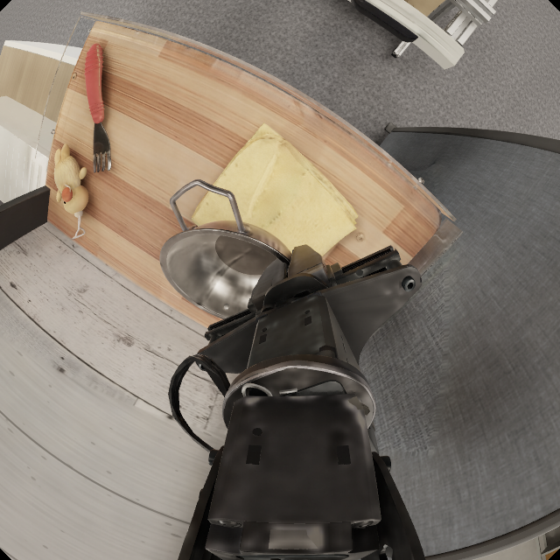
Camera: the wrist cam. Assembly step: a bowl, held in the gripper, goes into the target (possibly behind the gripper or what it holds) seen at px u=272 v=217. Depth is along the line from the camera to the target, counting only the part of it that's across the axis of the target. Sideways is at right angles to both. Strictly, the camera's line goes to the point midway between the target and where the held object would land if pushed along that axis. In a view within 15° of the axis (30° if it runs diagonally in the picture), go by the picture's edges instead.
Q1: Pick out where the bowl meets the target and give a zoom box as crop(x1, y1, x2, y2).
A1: crop(140, 60, 390, 310)
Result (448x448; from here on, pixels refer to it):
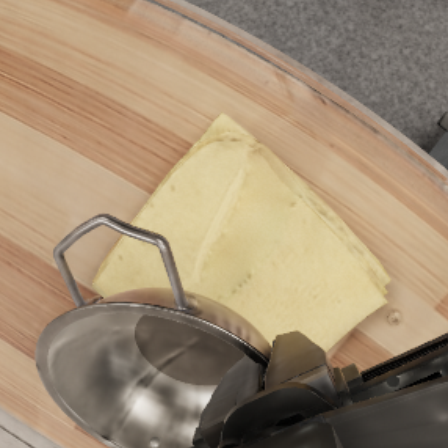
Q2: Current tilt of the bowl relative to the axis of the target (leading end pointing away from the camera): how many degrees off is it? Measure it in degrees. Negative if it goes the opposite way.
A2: -21
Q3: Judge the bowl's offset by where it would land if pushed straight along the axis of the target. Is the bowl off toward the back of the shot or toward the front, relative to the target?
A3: Toward the back
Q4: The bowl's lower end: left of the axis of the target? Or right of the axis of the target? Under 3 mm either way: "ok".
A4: Left
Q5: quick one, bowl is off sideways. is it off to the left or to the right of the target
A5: to the left
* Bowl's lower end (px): [188, 346]
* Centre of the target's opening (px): [237, 281]
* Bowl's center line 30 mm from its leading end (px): [165, 407]
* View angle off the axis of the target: 20°
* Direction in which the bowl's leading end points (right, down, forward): [0.20, -0.78, 0.59]
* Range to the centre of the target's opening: 22.3 cm
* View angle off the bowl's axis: 50°
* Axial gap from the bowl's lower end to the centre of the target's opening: 46 mm
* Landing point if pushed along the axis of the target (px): [211, 304]
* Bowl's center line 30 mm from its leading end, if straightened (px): [168, 384]
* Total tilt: 22°
